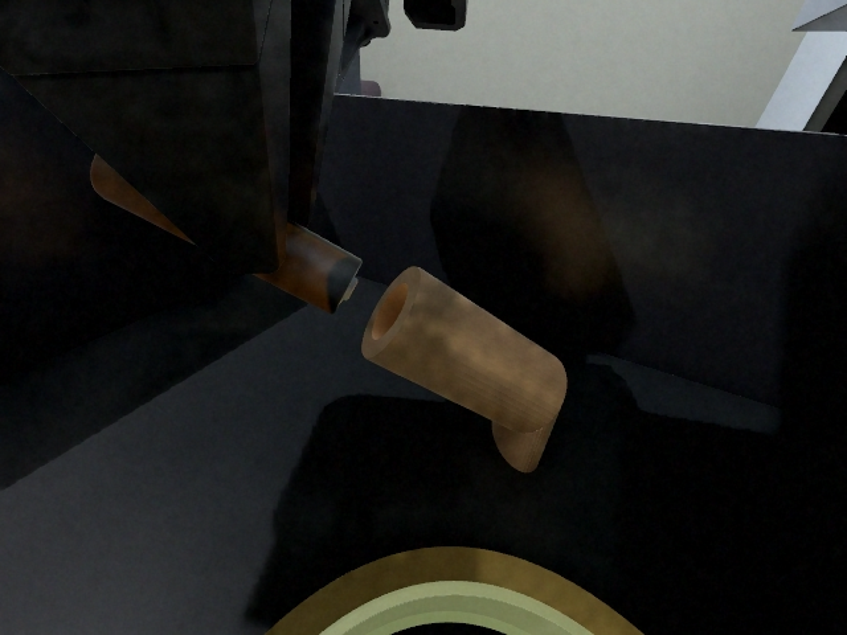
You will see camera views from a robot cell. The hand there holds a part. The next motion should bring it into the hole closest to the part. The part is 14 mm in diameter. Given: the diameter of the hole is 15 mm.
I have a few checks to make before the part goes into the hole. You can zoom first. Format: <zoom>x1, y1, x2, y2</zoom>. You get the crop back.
<zoom>250, 190, 450, 390</zoom>
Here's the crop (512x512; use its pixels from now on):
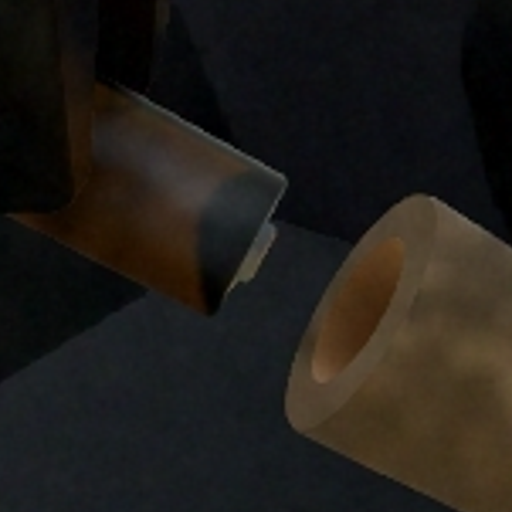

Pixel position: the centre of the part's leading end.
[263, 256]

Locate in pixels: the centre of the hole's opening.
[356, 308]

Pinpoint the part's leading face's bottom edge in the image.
[226, 325]

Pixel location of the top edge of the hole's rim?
[397, 237]

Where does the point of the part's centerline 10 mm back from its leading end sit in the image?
[158, 200]

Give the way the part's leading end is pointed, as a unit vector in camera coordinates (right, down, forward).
[0.86, 0.47, 0.20]

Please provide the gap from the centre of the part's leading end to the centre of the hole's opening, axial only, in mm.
10

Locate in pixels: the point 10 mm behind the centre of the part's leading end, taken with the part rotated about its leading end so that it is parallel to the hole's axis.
[159, 197]

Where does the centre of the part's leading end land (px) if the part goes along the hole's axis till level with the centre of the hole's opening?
[355, 308]

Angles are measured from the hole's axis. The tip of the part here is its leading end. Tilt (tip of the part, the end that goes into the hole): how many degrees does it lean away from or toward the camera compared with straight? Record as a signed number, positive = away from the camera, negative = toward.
-11°

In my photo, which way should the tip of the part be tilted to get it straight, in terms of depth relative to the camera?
Away from the camera
